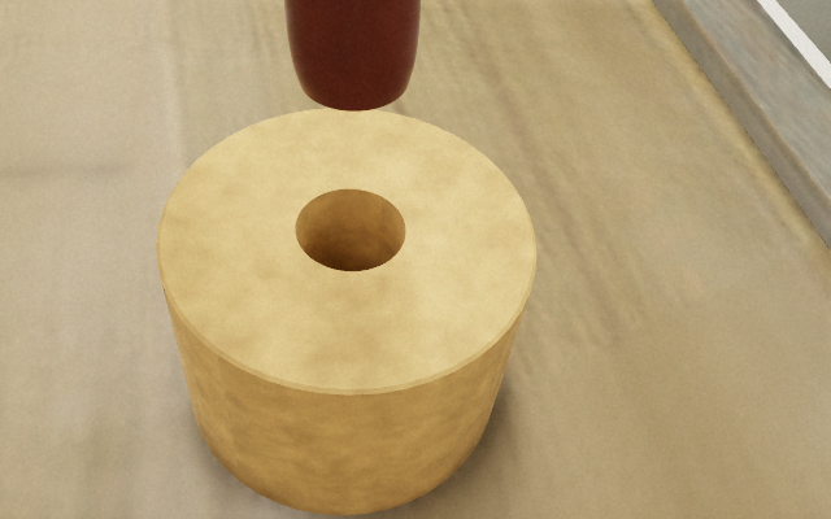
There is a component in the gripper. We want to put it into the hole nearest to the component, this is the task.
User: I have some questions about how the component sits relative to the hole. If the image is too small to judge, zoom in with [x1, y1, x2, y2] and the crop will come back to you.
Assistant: [80, 0, 560, 480]
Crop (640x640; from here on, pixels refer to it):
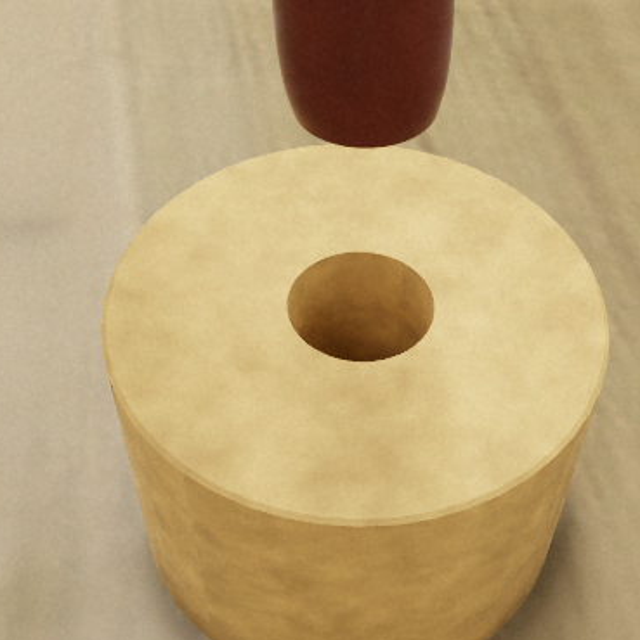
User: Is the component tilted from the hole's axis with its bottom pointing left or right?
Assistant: Right
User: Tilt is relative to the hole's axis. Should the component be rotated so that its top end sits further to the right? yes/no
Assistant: yes
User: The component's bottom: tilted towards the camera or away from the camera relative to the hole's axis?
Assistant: Towards
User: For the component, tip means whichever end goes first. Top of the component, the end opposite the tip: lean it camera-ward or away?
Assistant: Camera-ward
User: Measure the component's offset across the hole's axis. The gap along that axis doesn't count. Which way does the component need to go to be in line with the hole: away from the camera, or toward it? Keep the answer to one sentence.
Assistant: It needs to go away from the camera.
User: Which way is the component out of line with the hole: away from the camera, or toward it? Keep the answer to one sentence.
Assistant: It is out of line toward the camera.
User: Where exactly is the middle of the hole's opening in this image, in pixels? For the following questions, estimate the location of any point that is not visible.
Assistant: [361, 304]
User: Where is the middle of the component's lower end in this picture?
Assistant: [365, 108]
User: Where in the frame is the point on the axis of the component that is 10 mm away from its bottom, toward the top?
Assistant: [364, 28]
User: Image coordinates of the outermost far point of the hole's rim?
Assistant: [363, 251]
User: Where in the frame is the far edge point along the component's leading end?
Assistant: [367, 68]
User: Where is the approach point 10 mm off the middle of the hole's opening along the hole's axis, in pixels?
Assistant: [363, 253]
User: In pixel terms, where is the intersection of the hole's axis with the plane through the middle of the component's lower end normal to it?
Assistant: [369, 99]
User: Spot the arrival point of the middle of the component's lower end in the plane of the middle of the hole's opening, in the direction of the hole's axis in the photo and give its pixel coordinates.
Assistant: [358, 313]
